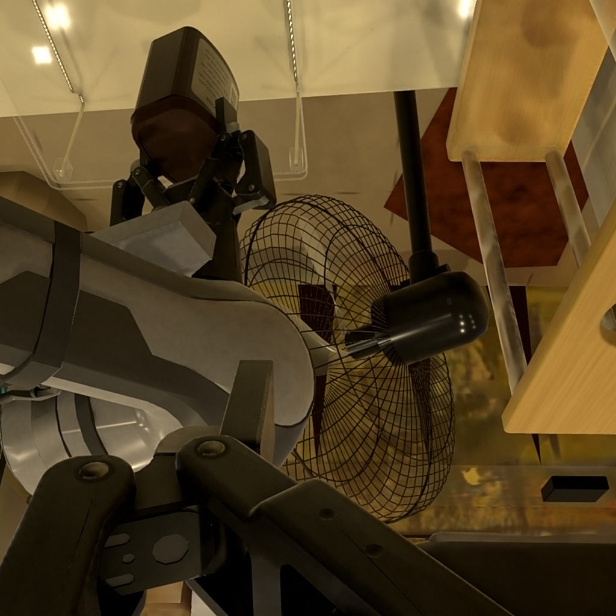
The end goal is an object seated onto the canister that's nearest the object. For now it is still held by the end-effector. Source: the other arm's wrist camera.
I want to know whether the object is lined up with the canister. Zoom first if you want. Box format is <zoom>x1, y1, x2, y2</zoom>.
<zoom>90, 10, 320, 240</zoom>
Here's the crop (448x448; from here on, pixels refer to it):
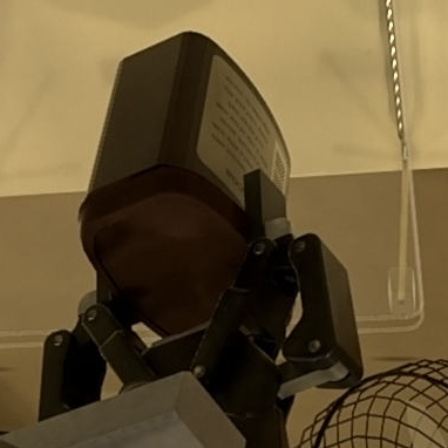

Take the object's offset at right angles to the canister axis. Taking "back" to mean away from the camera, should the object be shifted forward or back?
back

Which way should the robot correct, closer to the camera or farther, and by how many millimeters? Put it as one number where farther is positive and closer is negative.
+19.9 mm

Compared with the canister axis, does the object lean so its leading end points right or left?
left

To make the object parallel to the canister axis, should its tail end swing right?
no

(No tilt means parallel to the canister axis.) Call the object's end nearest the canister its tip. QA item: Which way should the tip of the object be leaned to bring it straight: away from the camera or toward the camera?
The tip should be leaned 3.8° away from the camera.
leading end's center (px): (191, 259)
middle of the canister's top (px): (183, 255)
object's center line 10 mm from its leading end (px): (190, 277)
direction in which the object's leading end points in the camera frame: [-0.05, -0.86, 0.50]
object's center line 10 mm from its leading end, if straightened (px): (189, 275)
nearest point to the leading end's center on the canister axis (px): (177, 291)
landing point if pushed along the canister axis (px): (197, 223)
